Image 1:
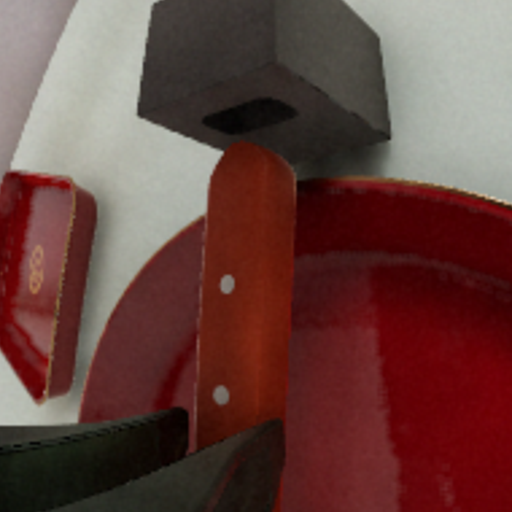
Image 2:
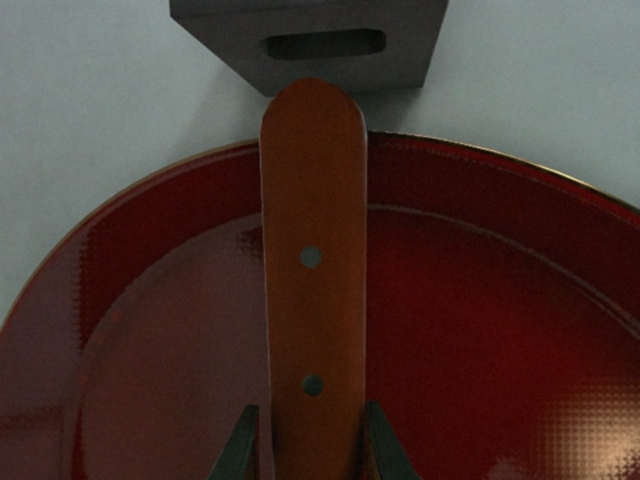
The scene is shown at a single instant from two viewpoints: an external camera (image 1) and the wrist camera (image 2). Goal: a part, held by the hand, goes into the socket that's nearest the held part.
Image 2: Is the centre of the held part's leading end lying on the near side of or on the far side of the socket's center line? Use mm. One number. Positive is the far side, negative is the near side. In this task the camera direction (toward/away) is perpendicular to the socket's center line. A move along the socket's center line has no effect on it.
7.7

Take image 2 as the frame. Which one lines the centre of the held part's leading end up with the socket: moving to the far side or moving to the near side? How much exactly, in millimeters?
near side, 7.7 mm
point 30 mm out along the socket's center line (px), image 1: (247, 215)

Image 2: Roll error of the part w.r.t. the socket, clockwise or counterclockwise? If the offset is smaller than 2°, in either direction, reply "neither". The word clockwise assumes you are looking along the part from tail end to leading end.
neither
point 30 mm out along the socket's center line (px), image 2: (326, 174)

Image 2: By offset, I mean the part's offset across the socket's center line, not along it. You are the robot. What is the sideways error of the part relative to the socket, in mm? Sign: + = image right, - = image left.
-2.8 mm

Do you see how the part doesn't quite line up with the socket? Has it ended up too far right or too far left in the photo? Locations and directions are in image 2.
It's ended up too far left.
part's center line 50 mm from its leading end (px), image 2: (316, 284)
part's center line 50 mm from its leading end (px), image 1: (244, 313)
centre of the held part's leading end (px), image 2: (313, 87)
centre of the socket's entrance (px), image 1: (248, 117)
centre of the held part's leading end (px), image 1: (253, 150)
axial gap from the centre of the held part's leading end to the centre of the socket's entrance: 7.5 mm
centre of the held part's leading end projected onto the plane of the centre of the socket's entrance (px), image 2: (312, 57)
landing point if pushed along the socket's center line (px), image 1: (253, 128)

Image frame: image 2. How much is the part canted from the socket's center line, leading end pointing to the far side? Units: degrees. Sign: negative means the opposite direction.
5

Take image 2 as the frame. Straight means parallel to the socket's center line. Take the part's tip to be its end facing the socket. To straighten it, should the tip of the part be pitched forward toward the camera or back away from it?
The tip should be pitched forward toward the camera.

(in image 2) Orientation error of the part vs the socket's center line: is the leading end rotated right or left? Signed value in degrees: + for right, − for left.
0
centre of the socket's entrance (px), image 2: (323, 46)

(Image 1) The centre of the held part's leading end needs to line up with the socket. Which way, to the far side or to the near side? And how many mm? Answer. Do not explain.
near side, 8.0 mm

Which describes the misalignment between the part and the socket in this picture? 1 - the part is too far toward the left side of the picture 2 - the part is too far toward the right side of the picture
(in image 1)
2

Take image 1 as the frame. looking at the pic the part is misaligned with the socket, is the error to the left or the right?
to the right
